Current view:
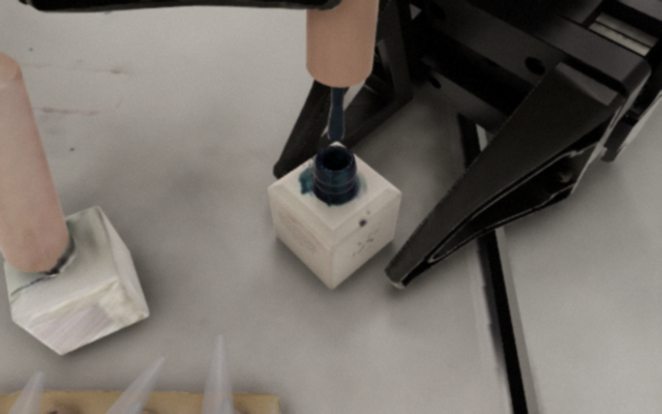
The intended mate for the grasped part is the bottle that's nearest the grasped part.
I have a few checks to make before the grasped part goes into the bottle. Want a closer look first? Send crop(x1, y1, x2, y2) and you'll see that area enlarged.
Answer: crop(270, 40, 420, 190)
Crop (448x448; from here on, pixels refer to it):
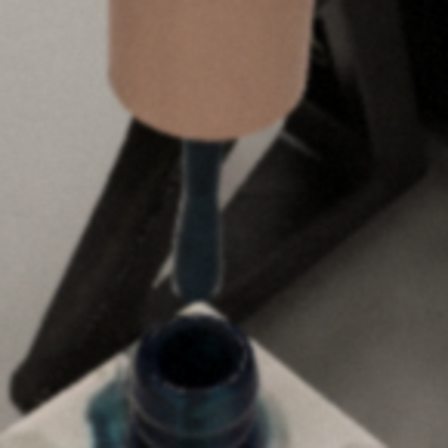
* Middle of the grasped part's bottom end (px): (195, 293)
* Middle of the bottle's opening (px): (194, 353)
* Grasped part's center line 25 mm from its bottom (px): (207, 75)
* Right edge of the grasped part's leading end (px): (219, 293)
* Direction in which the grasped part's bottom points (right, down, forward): [-0.03, 0.57, 0.82]
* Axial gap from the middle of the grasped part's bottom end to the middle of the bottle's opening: 4.1 mm
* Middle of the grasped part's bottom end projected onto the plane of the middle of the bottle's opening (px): (195, 323)
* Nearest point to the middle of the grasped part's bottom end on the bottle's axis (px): (195, 323)

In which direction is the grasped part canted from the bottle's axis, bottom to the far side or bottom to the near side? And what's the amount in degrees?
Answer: Far side, 1°

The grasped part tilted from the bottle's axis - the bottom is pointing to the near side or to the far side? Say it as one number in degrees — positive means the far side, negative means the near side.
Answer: 1

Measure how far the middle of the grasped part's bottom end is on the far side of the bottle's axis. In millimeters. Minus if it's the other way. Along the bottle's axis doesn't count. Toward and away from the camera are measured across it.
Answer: 3.8

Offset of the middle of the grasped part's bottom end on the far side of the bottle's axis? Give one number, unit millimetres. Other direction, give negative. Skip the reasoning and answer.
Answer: 3.8

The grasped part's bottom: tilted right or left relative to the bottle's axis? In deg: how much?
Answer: Left, 1°
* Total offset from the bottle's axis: 3.8 mm
